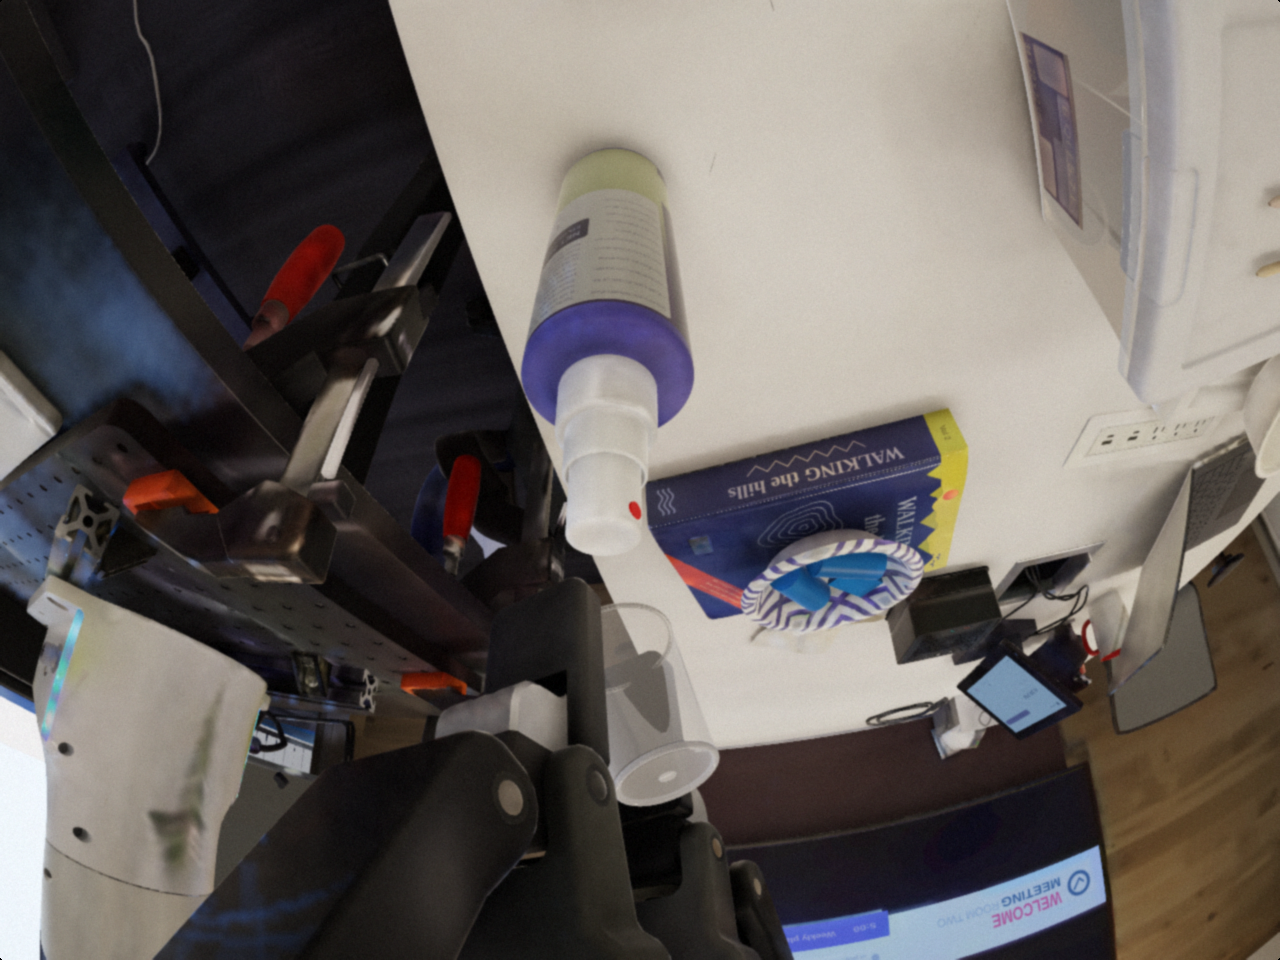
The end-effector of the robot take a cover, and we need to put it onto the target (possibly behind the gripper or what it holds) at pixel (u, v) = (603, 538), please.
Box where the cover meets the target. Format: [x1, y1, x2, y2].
[320, 390, 800, 870]
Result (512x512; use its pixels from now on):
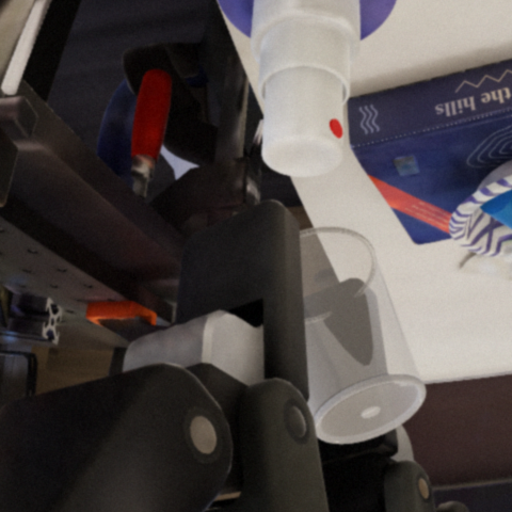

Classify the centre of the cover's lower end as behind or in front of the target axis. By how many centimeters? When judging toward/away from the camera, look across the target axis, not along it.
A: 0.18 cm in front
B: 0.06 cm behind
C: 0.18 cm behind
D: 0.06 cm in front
A

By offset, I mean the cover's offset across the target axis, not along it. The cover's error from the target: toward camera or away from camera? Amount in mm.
Toward camera, 1.8 mm.

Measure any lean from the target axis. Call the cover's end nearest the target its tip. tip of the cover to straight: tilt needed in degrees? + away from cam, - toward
-24°

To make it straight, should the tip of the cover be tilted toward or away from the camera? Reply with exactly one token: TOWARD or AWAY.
TOWARD

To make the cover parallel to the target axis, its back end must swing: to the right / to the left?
Left

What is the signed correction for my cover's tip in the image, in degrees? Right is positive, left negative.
16°

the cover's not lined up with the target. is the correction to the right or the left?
to the left

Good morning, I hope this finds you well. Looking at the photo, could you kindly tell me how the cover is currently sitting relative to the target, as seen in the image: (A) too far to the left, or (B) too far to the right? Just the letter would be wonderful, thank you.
B

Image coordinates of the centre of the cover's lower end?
(312, 277)

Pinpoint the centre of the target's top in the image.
(302, 158)

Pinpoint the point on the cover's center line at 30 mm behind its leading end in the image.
(367, 406)

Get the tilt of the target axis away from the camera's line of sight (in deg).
59°

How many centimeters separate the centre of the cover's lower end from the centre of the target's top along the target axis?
2.74 cm

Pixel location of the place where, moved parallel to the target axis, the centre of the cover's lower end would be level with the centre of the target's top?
(312, 154)
